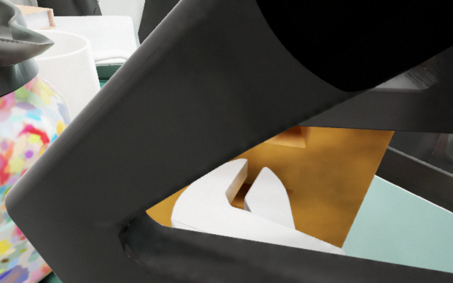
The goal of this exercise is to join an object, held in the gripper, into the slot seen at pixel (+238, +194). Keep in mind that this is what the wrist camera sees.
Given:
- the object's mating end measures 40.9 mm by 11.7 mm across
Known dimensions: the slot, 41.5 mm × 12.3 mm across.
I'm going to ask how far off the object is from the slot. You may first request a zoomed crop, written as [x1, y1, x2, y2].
[100, 10, 340, 250]
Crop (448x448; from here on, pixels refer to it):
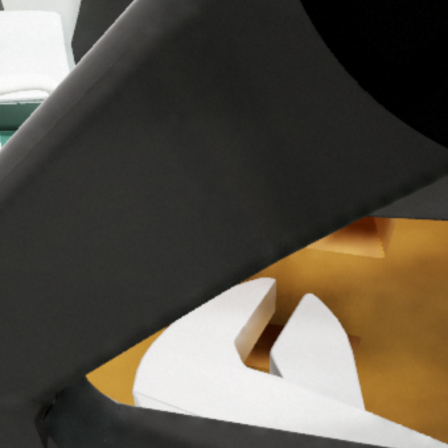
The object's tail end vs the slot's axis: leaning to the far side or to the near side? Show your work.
If it were straight, the object would be seen about 35° from end-on
It's seen about 48° from end-on
Its tail end leans 48 - 35 = 13° to the far side, so its leading end points to the near side
=> far side
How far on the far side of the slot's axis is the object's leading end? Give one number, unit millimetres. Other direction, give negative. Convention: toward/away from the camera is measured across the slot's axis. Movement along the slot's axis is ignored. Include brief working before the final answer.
Leading end at [260, 293], slot at [259, 345]
Gap along the axis ≈ 2.4 mm
Pushed straight in, it lands at [260, 286]
Its miss has a component of 58.9 px to the near side
Scale that way ≈ 3.84 px/mm
Offset = 58.9 / 3.84 = 15.3 mm
=> -15.3
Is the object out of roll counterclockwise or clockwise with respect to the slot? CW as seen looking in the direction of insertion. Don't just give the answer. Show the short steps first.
Across its leading end, its midline runs from [245, 292] to [275, 293]
Matched to the slot, that would run from [245, 291] to [275, 295]
So it's rolled about 8° counterclockwise
=> counterclockwise
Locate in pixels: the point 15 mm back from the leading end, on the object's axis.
[258, 355]
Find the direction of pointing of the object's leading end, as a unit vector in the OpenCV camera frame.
[0.05, -0.69, 0.72]
